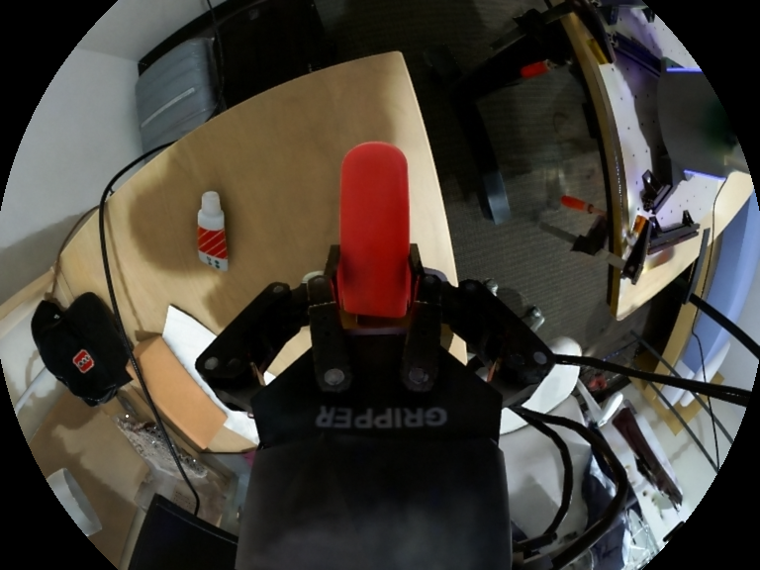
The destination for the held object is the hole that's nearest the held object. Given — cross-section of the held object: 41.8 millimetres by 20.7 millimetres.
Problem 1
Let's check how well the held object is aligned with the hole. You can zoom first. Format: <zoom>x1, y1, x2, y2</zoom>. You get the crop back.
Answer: <zoom>270, 100, 540, 370</zoom>
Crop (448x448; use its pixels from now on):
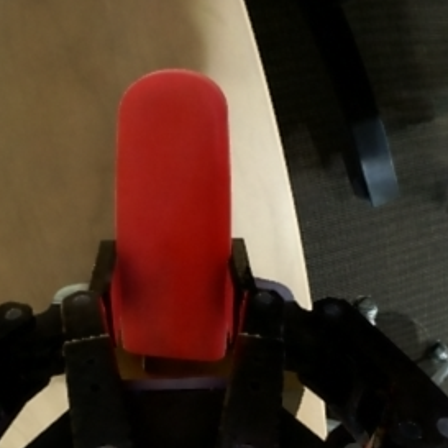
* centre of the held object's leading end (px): (175, 340)
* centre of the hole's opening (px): (196, 352)
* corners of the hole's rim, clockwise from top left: (142, 334), (245, 330), (254, 371), (142, 376)
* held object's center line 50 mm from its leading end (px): (174, 232)
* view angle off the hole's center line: 44°
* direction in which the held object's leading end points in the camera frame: [0.00, 0.80, 0.60]
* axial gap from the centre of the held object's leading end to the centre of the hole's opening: 5.0 mm
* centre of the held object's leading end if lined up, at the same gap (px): (196, 344)
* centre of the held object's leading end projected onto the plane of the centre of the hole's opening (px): (175, 349)
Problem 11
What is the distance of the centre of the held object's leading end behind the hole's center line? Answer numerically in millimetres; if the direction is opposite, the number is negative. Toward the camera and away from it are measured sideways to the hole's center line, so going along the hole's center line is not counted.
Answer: 1.8
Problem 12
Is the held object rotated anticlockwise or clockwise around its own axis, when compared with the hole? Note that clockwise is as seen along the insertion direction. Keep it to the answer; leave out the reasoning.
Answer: clockwise
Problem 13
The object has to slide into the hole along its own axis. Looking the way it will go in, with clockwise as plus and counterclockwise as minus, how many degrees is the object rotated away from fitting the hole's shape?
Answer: +11°
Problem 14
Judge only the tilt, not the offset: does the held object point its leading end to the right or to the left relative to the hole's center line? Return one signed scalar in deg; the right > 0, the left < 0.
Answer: 0
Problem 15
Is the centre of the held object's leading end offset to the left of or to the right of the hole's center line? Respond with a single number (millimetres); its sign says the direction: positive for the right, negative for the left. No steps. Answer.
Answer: -8.8
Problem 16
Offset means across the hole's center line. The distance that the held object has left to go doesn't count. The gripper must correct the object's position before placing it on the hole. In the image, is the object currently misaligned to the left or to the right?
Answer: To the left
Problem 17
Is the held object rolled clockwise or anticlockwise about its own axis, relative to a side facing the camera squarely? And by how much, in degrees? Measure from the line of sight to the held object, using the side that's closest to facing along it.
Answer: clockwise, 9°
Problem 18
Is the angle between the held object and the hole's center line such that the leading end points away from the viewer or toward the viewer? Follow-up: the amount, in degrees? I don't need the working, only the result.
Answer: toward, 4°
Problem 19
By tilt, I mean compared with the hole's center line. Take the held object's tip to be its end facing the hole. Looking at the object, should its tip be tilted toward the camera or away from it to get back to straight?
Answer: away
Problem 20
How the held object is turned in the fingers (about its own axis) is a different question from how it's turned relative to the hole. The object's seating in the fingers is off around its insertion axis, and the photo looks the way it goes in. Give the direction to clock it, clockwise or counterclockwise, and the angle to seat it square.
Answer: counterclockwise, 9°
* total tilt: 4°
